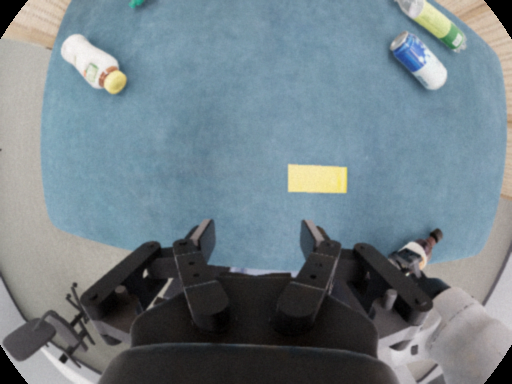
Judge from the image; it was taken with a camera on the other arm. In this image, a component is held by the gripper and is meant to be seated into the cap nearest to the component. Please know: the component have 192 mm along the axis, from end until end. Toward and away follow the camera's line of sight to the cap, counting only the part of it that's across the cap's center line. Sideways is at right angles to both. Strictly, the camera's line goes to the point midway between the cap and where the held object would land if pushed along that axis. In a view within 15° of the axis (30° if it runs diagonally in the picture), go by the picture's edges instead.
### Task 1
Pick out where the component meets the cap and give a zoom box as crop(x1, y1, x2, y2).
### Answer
crop(360, 180, 460, 280)
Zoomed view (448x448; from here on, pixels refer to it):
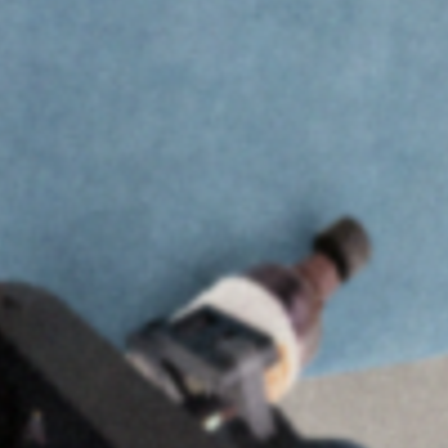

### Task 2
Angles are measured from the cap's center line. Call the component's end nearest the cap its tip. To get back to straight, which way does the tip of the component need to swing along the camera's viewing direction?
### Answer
Toward the camera

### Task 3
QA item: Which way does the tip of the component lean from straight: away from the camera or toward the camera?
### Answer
The tip leans 8° away from the camera.

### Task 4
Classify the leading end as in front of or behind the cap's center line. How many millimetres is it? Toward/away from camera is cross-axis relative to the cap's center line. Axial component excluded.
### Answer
Hard to tell from this view: probably between 15 mm in front and 3 mm behind. A closer look or another angle would help.

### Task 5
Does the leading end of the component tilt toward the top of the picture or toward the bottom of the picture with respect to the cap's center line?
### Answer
up

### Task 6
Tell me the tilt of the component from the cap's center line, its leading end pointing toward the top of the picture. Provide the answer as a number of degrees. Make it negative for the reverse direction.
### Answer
5
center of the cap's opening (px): (329, 259)
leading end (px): (321, 273)
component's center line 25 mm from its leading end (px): (292, 301)
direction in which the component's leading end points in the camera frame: [0.91, -0.41, 0.06]

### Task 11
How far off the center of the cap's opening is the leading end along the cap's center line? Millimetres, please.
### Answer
Unclear at this size: roughly 2 to 55 mm. A closer look would help.
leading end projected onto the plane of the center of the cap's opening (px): (337, 261)
